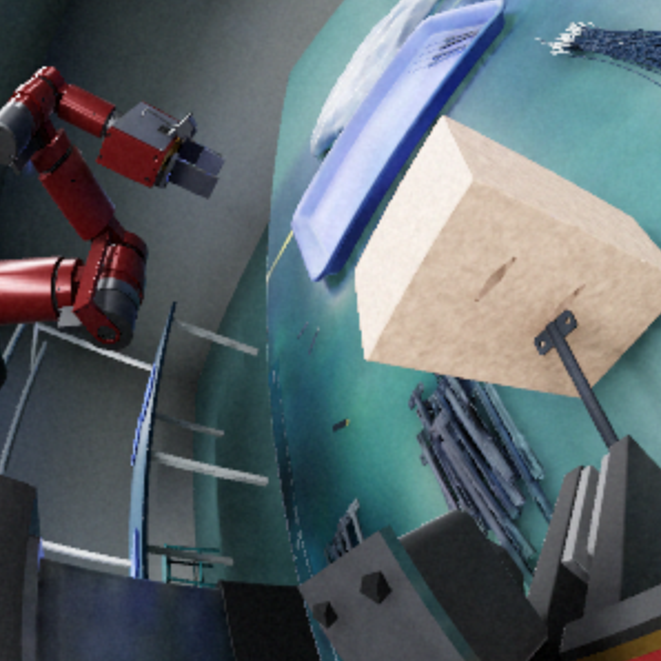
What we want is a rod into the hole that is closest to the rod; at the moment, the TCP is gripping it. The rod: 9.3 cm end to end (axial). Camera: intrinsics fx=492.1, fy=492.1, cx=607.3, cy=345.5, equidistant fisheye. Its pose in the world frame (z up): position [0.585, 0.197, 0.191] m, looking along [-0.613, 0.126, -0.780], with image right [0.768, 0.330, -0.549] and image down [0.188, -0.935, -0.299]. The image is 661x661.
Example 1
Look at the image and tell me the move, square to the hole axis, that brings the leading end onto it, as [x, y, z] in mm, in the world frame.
[4.9, 6.6, -1.2]

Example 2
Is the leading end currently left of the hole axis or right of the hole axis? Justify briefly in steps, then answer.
Leading end at (550, 324), hole at (565, 303)
Gap along the axis ≈ 3.2 mm
Pushed straight in, it lands at (546, 318)
Its miss has a component of 23.4 px left
Scale that way ≈ 2.9 px/mm
Offset = 23.4 / 2.9 = 8.1 mm
=> left

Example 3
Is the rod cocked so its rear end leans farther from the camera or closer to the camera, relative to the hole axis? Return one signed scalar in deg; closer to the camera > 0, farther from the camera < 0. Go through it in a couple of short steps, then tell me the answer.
If it were straight, the rod would be seen about 50° from end-on
It's seen about 60° from end-on
Its rear end leans 60 - 50 = 10° farther from the camera, so its leading end points closer to the camera
=> -10

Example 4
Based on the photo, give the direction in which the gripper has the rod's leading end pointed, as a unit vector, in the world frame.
[-0.75, 0.64, 0.16]

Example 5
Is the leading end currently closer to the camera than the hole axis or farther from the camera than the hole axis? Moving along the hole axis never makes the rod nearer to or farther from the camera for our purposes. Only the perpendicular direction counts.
farther

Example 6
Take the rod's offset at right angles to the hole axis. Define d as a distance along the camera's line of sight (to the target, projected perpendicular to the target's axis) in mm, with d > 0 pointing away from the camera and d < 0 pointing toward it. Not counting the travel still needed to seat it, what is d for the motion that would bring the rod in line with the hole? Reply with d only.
-2.0

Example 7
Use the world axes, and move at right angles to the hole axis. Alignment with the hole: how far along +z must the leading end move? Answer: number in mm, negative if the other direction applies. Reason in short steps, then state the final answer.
Move right ≈ 8.1 mm, along [0.55, 0.75, -0.38]
Move farther from the camera ≈ -2.0 mm, along [-0.22, -0.31, -0.92]
z: 8.1 × -0.38 + -2.0 × -0.92 = -1.2 mm
=> -1.2
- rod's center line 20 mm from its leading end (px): (574, 371)
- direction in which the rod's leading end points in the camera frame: [-0.45, -0.79, 0.42]
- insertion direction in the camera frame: [-0.43, -0.70, 0.57]
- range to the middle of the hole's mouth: 17.0 cm
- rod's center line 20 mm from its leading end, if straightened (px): (572, 366)
